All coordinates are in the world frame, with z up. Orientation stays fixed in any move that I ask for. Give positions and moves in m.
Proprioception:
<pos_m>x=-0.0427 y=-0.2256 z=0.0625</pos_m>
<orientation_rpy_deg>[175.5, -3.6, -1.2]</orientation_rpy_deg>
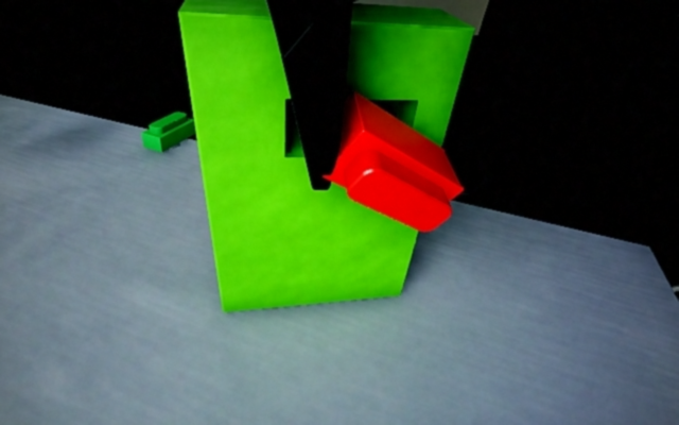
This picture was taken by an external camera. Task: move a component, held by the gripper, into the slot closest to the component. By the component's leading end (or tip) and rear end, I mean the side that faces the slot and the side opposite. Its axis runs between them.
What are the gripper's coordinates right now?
x=-0.0427 y=-0.2256 z=0.0625

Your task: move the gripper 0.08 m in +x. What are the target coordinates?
x=0.0373 y=-0.2256 z=0.0625
